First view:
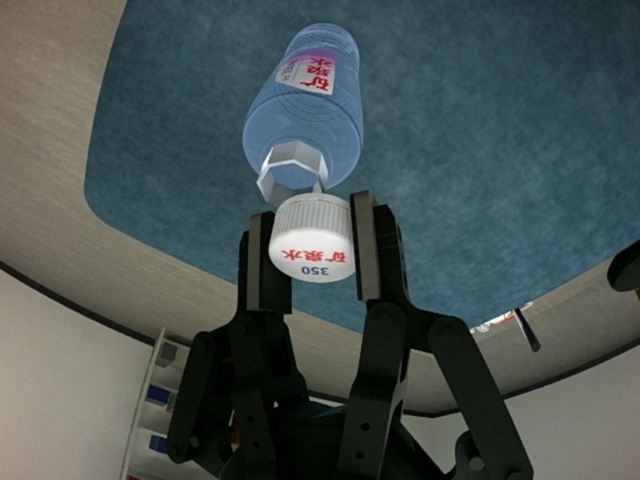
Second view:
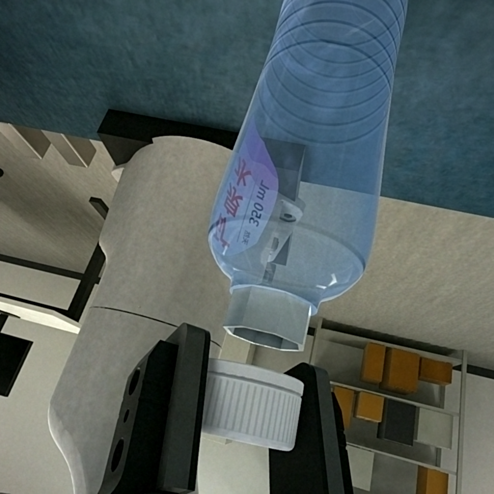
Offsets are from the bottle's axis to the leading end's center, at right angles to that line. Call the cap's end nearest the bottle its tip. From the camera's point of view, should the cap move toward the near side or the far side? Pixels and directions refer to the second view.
Toward the far side.

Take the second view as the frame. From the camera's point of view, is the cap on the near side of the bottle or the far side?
The near side.

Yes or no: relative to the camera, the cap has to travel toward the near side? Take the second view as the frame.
No

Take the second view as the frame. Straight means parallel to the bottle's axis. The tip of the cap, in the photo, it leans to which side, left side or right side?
left

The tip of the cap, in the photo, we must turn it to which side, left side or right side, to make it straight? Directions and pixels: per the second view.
right

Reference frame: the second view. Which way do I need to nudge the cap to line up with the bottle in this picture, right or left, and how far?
Right, 3.0 mm

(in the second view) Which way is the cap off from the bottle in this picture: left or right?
left

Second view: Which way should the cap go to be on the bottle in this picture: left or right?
right

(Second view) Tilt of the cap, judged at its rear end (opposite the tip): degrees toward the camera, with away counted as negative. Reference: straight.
2°
